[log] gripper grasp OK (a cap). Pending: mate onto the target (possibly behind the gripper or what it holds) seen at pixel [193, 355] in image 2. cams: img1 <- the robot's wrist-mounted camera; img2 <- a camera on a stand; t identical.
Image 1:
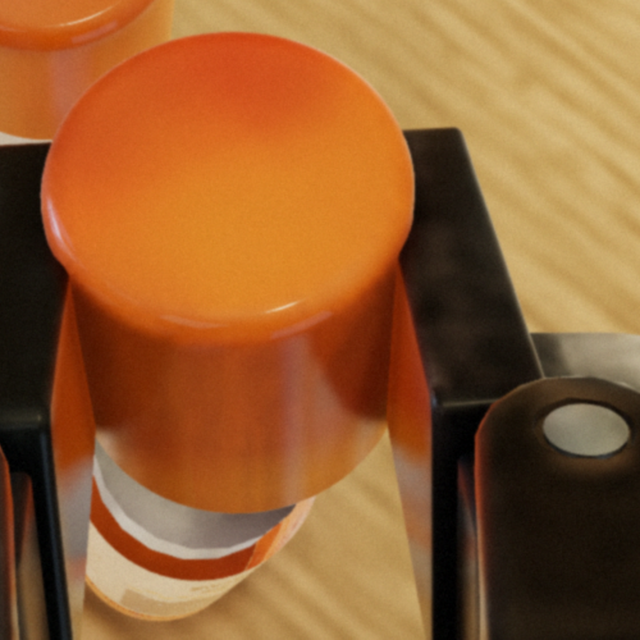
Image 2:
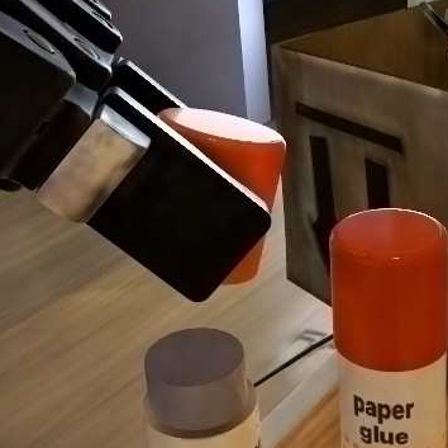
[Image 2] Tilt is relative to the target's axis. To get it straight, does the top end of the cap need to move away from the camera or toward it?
Toward

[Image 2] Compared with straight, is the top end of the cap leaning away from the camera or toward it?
Away

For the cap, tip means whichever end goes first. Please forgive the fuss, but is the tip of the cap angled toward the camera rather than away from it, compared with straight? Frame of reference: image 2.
Yes

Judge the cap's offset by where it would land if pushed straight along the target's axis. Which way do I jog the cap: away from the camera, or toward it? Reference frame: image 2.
away

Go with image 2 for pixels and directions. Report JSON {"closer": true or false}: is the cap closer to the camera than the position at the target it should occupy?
{"closer": true}

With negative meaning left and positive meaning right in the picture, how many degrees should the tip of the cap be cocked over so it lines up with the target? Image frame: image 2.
18.0°

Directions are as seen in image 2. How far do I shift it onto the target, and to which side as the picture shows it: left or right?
2.1 mm to the left
